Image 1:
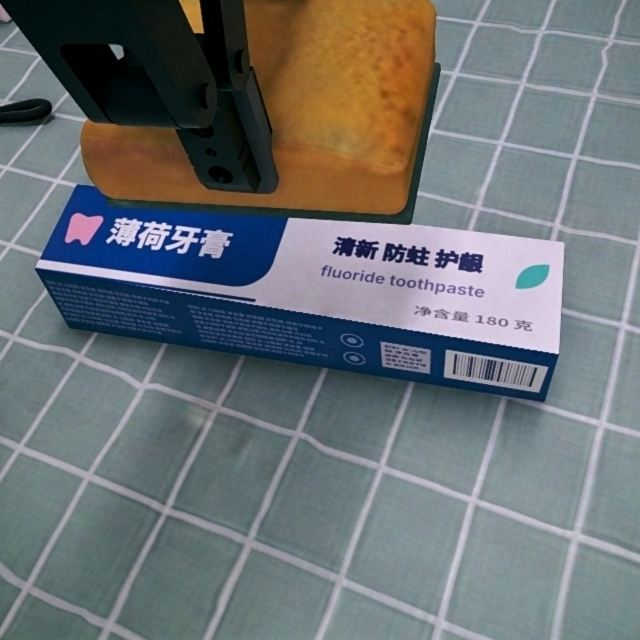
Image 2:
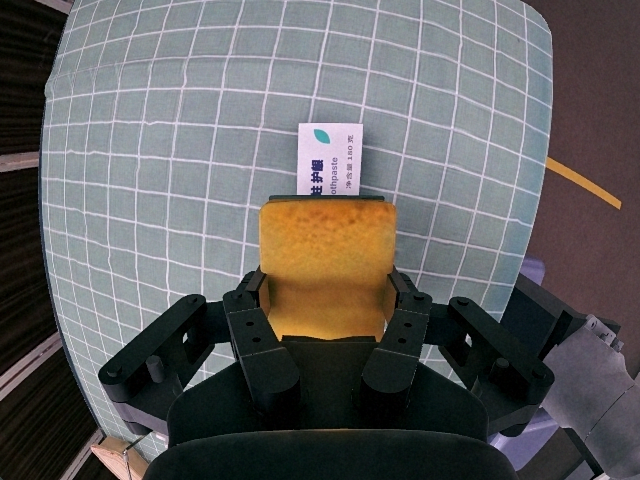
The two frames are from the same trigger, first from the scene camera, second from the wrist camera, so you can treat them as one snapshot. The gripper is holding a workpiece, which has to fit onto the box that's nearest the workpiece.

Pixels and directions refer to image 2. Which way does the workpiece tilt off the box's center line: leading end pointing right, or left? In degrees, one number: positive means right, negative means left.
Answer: 0

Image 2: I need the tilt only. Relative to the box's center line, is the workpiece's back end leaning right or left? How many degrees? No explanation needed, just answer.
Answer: 0 degrees

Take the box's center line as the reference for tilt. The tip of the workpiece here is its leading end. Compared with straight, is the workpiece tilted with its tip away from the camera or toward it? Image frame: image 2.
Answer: It's tilted with its tip toward the camera.

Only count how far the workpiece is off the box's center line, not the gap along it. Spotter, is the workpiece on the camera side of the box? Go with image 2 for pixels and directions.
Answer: Yes

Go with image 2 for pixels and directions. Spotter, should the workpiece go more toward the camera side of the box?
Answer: No
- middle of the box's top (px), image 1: (283, 256)
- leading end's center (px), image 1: (277, 138)
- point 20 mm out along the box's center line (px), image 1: (274, 226)
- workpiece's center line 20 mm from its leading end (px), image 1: (261, 89)
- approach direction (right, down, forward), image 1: [0.13, 0.51, 0.85]
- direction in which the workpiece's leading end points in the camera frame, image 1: [0.18, 0.51, 0.84]
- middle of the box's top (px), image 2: (325, 255)
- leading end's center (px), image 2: (326, 274)
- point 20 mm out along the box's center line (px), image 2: (325, 263)
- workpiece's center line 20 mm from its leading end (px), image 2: (326, 288)
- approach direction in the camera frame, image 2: [0.02, -0.26, 0.97]
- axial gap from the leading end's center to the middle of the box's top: 68.0 mm
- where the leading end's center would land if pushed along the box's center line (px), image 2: (326, 244)
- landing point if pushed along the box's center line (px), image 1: (307, 260)
